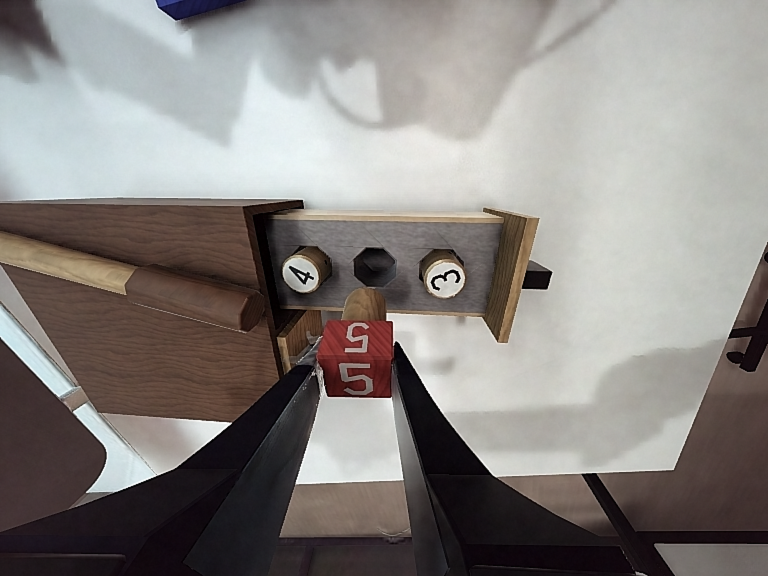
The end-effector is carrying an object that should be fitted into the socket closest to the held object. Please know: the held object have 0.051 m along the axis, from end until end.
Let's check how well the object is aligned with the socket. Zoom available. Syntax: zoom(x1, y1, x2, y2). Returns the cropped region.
zoom(270, 180, 480, 390)
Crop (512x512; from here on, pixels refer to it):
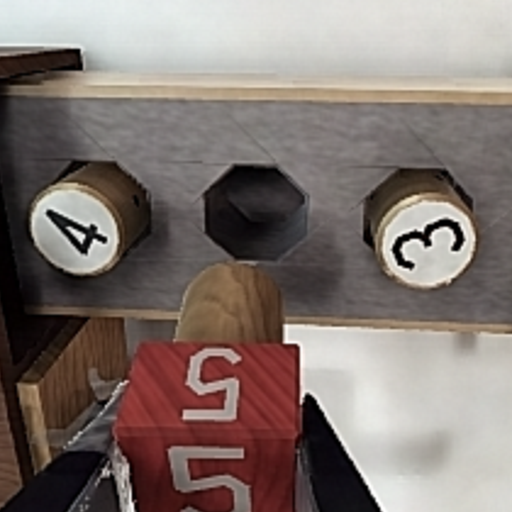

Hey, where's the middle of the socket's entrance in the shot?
[256, 215]

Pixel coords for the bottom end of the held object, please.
[235, 296]

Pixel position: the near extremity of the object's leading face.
[248, 261]

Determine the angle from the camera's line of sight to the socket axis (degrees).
19

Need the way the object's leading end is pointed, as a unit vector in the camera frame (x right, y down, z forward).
[0.02, -0.60, 0.80]

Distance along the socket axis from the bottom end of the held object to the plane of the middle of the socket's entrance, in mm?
26 mm

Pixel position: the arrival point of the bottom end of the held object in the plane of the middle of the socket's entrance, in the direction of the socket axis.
[248, 255]

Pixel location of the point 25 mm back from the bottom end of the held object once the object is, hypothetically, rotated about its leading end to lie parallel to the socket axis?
[217, 350]

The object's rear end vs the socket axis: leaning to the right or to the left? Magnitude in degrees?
7° right

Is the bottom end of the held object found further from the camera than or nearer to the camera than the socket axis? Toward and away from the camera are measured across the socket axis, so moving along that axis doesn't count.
further

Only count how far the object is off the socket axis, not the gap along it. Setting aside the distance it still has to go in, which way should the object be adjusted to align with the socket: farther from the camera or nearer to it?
Nearer

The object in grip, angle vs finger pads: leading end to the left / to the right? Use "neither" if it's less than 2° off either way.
neither

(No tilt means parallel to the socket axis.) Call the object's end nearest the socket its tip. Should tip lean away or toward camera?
away

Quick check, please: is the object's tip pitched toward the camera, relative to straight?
Yes

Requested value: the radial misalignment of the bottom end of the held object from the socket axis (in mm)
12
